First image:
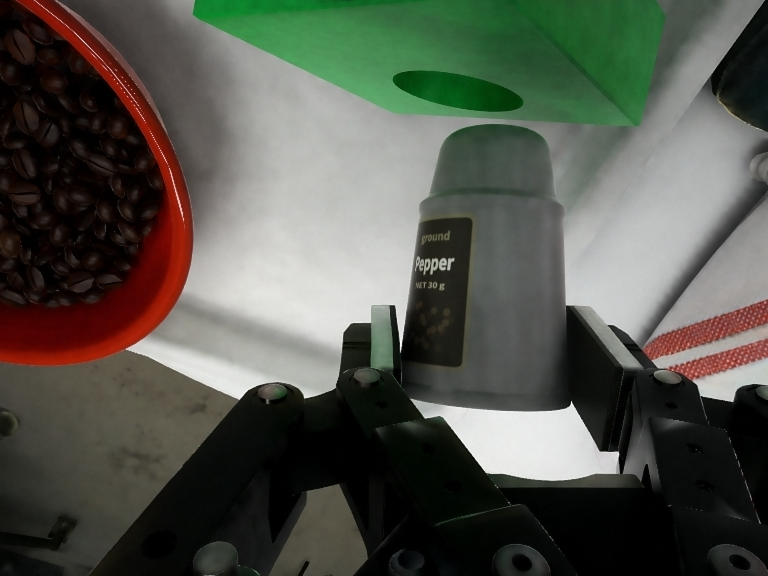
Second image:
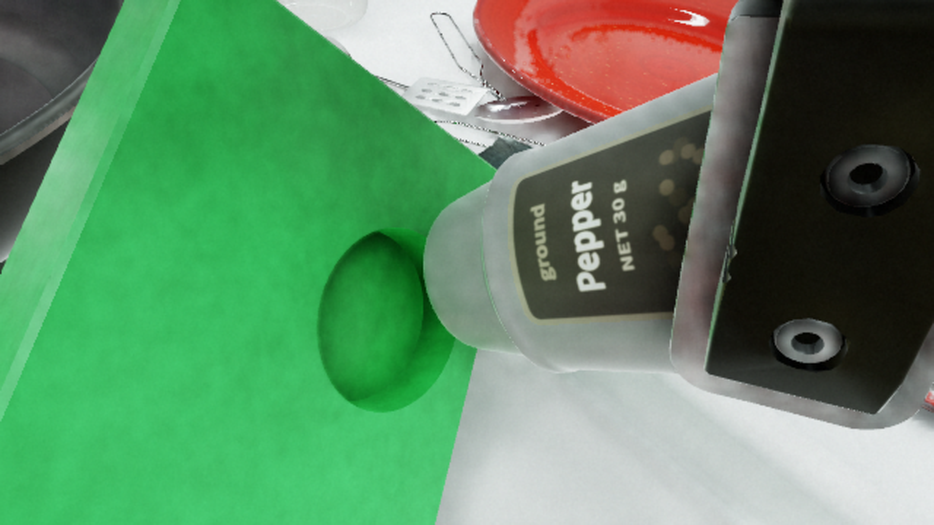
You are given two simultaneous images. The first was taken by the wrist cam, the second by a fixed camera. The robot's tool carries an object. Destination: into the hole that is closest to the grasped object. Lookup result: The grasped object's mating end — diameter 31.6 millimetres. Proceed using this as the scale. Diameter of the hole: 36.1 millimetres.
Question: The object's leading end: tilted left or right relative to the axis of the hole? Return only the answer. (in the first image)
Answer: left

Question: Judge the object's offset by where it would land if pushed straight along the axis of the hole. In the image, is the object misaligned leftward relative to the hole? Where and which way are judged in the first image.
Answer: No

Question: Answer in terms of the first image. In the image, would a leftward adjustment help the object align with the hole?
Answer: Yes

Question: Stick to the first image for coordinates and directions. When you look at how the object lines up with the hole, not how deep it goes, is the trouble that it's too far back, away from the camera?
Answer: No

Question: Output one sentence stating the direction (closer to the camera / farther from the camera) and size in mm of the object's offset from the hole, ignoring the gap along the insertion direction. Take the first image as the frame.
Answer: The object is 1 mm closer to the camera.

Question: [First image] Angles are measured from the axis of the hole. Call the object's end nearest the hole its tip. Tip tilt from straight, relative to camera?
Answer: 6° away from the camera.

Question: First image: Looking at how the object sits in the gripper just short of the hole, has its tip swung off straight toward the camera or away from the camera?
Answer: Its tip has swung 6° away from the camera.

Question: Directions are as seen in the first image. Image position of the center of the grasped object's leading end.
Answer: (495, 135)

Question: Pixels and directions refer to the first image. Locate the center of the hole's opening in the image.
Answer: (457, 92)

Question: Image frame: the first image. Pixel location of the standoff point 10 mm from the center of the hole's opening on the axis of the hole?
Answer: (449, 129)

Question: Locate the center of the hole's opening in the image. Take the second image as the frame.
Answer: (396, 319)

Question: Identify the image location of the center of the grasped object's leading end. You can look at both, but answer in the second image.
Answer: (463, 275)

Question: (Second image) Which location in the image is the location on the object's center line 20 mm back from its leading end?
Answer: (550, 260)

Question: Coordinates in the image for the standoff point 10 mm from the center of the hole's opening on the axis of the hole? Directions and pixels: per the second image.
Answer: (432, 324)

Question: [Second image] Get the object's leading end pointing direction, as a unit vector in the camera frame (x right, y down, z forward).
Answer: [-0.77, 0.15, 0.62]

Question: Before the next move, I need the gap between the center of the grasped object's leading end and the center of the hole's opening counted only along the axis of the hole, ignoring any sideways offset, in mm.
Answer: 9

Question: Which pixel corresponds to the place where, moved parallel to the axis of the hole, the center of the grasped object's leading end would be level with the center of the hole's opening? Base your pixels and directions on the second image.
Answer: (429, 273)

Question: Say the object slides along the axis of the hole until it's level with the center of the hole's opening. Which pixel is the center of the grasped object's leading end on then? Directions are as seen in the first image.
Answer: (502, 99)

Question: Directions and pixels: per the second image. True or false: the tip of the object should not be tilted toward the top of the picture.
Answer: False

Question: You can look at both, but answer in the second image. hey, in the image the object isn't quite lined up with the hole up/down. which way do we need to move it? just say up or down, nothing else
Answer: down

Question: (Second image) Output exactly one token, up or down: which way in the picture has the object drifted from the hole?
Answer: up
